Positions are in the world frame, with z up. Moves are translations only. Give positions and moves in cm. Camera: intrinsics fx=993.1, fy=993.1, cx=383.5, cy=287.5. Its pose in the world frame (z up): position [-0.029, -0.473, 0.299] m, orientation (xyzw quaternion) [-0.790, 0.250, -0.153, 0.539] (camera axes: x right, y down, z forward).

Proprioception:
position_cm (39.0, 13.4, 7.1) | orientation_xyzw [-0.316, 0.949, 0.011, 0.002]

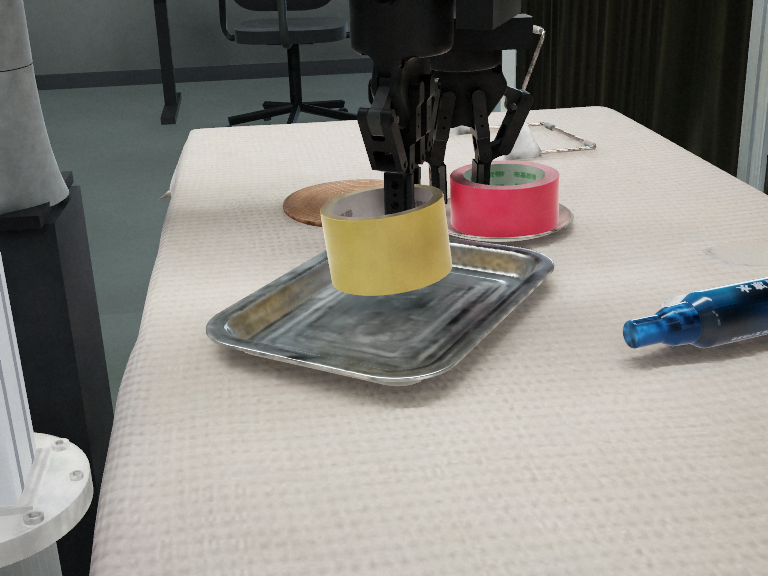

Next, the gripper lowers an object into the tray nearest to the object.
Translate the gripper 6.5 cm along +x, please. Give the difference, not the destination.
(6.5, 0.0, 0.0)
